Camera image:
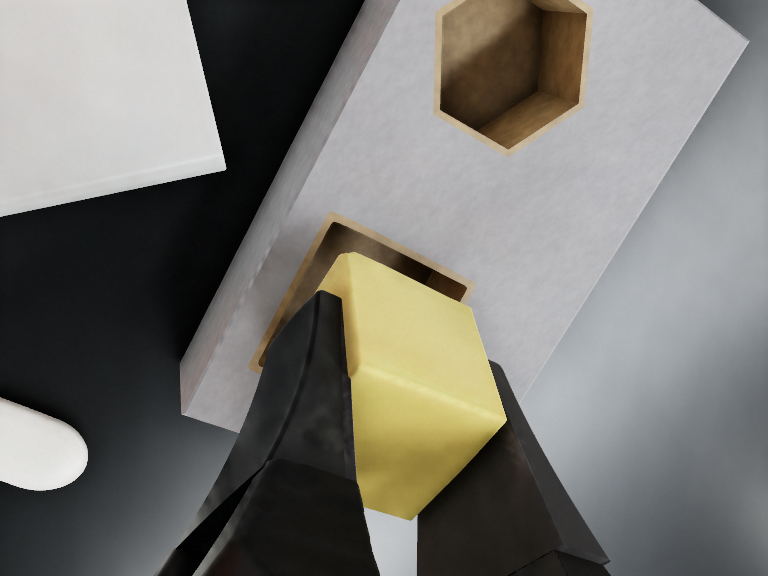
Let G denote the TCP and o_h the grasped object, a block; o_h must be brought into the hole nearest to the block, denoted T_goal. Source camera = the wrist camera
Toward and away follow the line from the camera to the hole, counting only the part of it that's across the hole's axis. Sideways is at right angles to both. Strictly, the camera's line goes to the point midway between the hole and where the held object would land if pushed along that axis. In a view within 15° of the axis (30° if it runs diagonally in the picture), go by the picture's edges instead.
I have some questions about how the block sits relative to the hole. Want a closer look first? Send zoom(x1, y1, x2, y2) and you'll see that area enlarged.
zoom(170, 70, 580, 480)
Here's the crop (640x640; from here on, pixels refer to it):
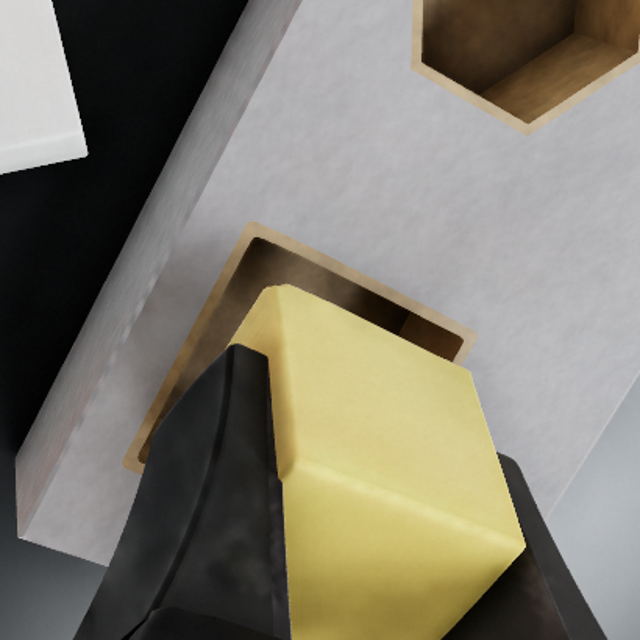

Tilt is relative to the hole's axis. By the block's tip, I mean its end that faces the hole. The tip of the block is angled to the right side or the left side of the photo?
It is angled to the right side.

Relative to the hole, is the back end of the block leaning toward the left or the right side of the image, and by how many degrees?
Toward the left side, 13.4 degrees

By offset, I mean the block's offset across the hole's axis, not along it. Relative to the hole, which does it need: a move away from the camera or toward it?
away

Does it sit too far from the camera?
No.

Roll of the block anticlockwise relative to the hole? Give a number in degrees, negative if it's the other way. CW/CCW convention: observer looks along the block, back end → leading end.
+0.1

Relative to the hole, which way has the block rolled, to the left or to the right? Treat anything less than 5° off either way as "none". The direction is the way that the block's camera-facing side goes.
none

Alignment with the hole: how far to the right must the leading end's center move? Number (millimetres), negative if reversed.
-0.5

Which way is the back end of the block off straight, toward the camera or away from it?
Away from the camera, by 9.6°.

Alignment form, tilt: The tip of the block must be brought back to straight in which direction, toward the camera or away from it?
The tip must be brought back 9.6° away from the camera.

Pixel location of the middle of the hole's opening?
x=303, y=399

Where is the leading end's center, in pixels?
x=312, y=408

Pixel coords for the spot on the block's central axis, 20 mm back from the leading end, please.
x=328, y=505

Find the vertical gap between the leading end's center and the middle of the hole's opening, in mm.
5.5

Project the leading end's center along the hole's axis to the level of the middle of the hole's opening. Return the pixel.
x=303, y=393

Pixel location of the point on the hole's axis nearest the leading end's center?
x=312, y=415
